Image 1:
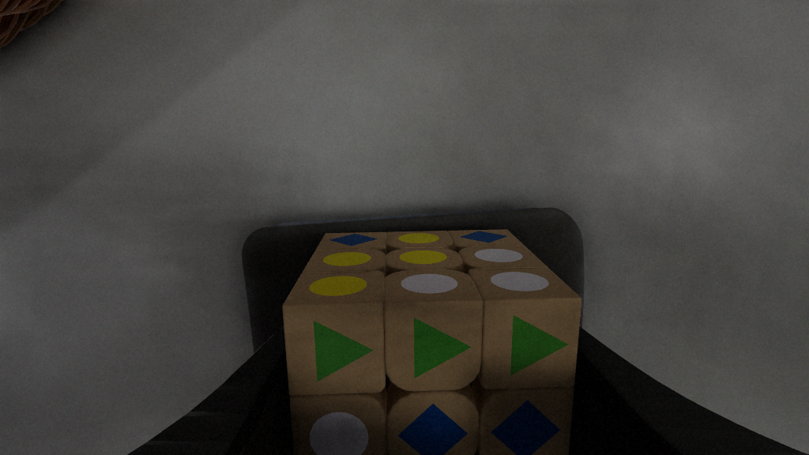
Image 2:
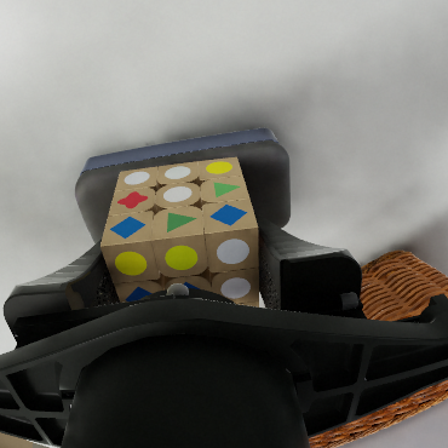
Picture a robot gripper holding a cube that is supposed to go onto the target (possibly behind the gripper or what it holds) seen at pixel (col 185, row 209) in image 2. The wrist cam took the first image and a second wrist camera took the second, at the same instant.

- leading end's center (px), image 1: (417, 316)
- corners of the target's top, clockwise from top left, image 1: (241, 238), (582, 214), (583, 363), (259, 387)
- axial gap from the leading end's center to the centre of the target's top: 5.6 mm
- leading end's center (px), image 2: (185, 212)
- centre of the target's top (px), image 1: (417, 303)
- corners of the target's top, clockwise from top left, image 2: (70, 188), (287, 151), (289, 228), (101, 258)
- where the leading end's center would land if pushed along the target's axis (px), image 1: (416, 310)
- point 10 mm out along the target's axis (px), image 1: (419, 313)
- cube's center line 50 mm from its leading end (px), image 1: (432, 416)
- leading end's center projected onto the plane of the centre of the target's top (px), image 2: (185, 205)
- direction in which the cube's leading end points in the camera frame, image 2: [-0.05, -0.57, 0.82]
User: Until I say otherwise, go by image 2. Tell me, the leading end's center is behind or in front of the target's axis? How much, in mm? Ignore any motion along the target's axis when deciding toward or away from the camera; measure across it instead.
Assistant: in front, 2.5 mm
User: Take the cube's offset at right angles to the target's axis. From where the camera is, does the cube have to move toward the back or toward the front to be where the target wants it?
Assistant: back
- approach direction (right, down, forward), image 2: [-0.07, -0.64, 0.77]
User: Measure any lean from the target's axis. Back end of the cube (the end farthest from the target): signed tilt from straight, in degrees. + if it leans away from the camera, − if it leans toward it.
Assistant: -5°
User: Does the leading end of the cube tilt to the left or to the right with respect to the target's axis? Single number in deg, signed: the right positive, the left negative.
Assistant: 1
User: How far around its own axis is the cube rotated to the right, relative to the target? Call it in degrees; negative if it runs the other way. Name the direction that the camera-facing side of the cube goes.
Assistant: 3
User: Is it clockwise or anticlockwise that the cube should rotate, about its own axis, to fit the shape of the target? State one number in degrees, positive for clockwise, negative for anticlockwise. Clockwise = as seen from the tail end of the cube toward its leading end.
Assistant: -3
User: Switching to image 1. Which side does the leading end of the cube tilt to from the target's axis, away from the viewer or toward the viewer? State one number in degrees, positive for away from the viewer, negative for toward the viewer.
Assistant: -5
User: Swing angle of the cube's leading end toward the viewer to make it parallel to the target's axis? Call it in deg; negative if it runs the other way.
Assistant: -5
